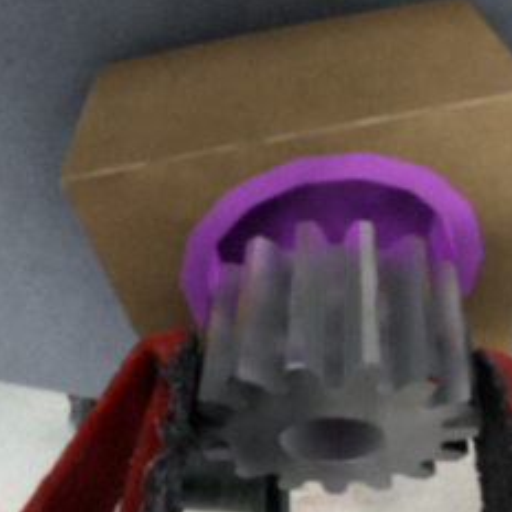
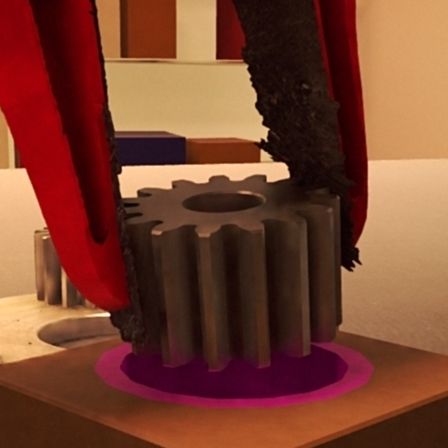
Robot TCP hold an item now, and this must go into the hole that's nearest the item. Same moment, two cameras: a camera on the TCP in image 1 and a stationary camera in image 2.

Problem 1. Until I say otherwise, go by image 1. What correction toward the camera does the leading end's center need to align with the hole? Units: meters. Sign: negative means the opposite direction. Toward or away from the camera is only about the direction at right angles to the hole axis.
-0.0006
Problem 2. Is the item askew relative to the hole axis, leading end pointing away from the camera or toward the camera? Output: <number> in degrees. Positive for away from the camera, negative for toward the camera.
-3
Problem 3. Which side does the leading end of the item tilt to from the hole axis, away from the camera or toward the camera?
Toward
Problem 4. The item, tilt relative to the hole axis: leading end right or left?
Right
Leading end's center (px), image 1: [336, 308]
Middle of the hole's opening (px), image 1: [333, 279]
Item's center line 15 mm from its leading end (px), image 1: [335, 384]
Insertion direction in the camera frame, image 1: [-0.05, -0.58, 0.81]
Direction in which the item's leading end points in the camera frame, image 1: [0.08, -0.63, 0.77]
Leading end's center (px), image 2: [231, 327]
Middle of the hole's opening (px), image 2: [234, 363]
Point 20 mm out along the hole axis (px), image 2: [235, 262]
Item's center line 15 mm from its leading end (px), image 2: [227, 252]
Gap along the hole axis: 0.0073 m
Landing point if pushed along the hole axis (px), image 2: [231, 363]
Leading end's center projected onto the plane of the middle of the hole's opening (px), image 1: [331, 277]
